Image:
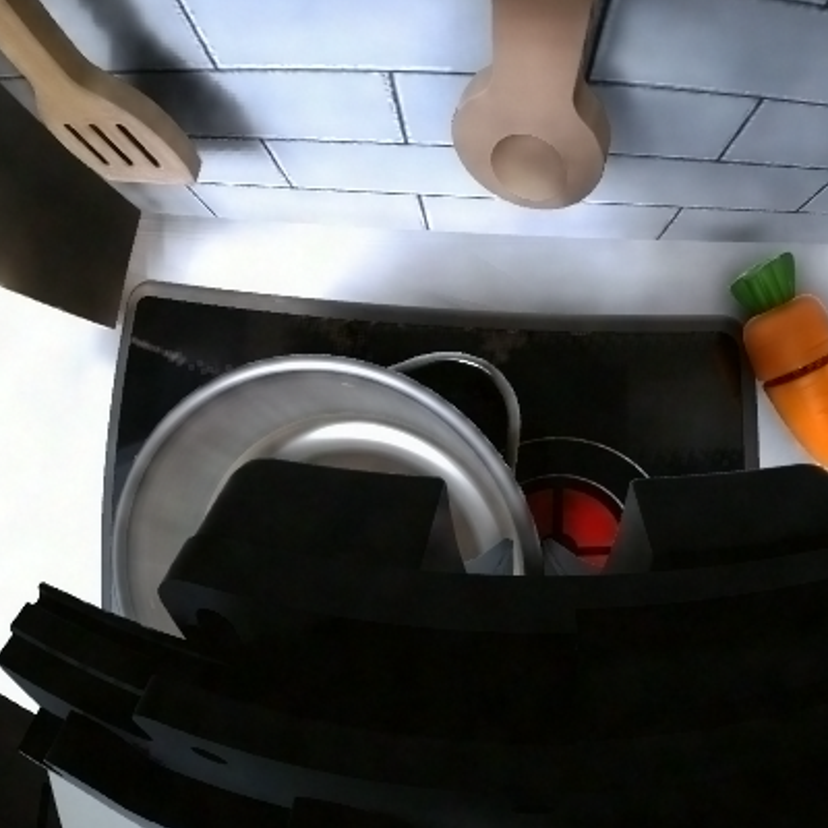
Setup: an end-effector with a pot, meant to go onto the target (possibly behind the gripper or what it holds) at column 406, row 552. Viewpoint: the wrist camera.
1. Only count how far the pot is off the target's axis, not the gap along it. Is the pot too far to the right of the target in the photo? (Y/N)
N
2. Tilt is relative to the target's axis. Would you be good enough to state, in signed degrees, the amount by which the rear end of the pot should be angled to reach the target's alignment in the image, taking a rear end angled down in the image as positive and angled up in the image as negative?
+12°
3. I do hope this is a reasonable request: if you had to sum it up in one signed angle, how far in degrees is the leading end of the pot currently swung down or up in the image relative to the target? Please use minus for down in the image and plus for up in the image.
-12°
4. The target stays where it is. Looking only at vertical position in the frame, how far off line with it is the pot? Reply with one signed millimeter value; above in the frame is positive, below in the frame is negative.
-3 mm
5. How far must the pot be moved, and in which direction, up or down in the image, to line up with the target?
3 mm up
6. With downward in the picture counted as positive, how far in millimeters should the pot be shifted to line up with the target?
-3 mm
